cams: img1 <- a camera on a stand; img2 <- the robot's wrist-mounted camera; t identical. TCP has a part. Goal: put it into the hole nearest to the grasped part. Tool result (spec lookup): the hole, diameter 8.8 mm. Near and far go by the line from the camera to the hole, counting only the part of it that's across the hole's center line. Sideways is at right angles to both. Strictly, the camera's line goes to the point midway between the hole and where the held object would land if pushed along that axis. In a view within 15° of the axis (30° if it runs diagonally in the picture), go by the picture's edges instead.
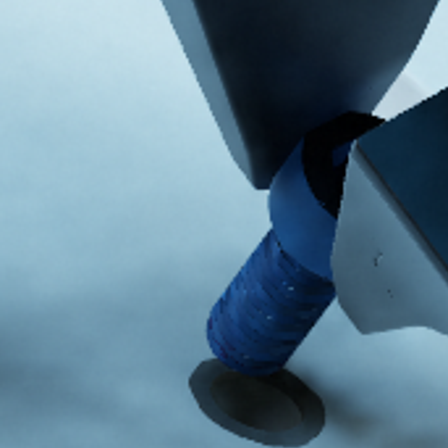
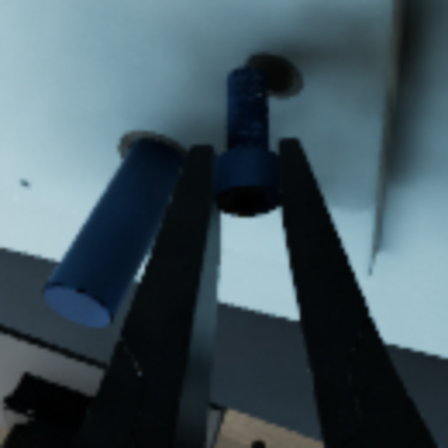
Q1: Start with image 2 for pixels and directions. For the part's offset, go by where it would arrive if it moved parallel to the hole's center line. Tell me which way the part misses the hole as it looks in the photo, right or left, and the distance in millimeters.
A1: Left, 5 millimeters

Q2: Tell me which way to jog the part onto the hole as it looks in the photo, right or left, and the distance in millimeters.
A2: Right, 5 millimeters

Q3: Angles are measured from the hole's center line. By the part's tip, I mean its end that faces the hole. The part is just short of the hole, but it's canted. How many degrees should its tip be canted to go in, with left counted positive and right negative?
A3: -21.6°

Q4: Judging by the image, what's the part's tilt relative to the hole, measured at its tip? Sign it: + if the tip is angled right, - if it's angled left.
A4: -21.6°

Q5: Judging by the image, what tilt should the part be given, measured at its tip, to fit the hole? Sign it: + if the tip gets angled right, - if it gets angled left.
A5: 21.6°

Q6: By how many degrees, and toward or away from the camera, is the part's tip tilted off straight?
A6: 2.7 degrees, toward the camera.

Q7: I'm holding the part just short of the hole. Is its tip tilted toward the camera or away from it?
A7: Toward the camera.

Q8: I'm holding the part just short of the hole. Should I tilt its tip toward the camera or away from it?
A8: Away from the camera.
